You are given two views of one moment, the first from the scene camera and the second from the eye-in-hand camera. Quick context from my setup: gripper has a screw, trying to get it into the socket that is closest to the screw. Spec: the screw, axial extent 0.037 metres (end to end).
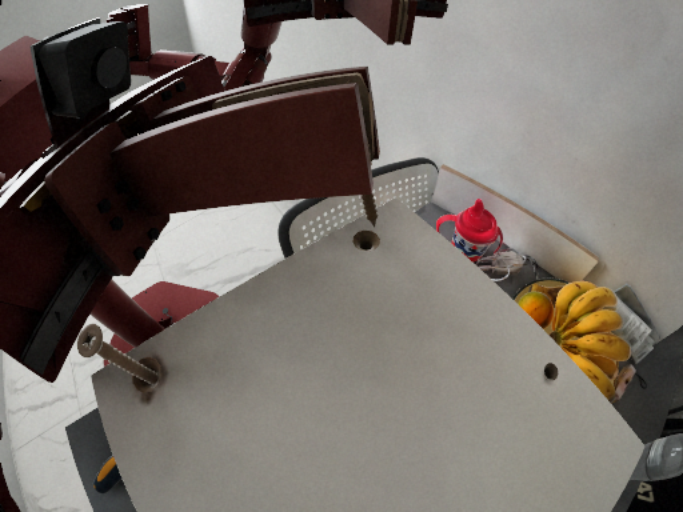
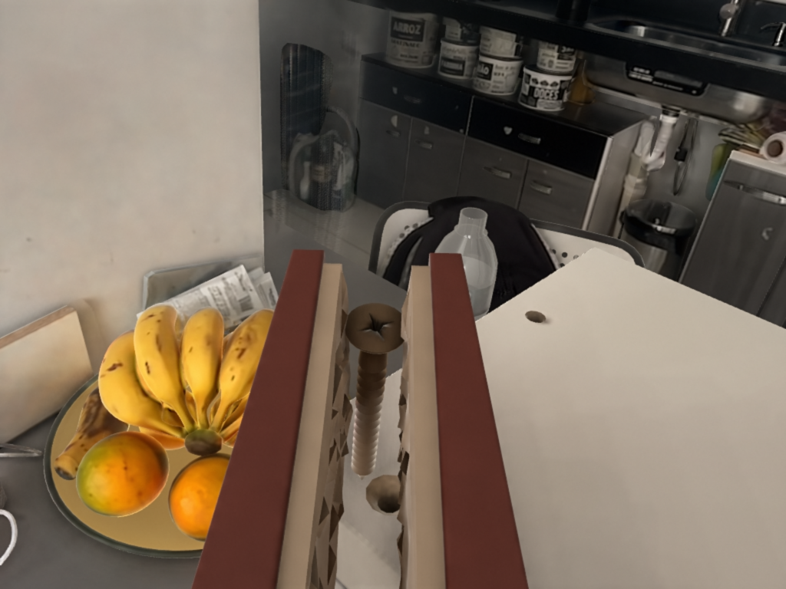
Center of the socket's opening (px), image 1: (366, 240)

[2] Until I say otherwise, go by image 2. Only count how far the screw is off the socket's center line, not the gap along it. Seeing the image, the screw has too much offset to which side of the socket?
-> The left
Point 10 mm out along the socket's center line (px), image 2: (396, 448)
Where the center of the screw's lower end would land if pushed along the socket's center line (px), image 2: (361, 483)
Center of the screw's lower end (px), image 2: (361, 480)
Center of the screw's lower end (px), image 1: (374, 227)
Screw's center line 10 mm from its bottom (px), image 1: (368, 201)
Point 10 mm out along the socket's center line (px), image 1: (368, 215)
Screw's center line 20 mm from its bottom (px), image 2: (368, 408)
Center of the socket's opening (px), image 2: (390, 494)

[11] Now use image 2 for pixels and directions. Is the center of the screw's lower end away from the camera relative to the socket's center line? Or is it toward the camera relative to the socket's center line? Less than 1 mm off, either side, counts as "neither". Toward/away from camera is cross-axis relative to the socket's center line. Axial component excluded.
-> Away

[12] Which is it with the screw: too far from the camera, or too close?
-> Too far from the camera, 1.4 mm.

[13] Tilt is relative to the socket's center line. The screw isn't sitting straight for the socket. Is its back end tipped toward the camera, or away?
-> Toward

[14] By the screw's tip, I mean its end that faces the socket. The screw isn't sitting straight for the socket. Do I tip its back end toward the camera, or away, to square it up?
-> Away
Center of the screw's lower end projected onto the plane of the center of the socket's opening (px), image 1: (374, 229)

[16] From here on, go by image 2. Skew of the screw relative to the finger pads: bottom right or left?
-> Left
